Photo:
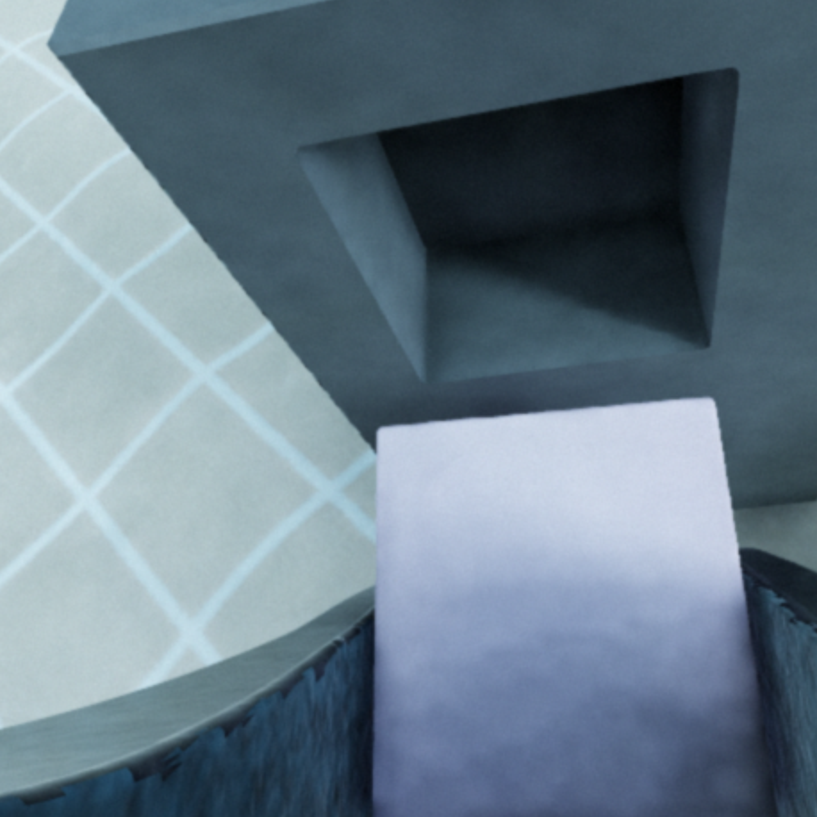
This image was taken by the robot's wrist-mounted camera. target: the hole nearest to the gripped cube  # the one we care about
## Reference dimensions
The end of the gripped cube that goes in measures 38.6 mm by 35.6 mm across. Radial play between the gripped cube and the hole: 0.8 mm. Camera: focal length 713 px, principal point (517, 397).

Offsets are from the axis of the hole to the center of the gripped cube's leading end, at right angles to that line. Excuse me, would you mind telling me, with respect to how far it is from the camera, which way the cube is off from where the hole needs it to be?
Too far from the camera

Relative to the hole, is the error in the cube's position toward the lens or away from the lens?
Away from the lens

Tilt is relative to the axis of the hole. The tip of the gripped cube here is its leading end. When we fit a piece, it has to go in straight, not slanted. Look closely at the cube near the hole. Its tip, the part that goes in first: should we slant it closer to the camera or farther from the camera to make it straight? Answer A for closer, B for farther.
B

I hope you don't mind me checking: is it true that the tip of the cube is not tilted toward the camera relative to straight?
No
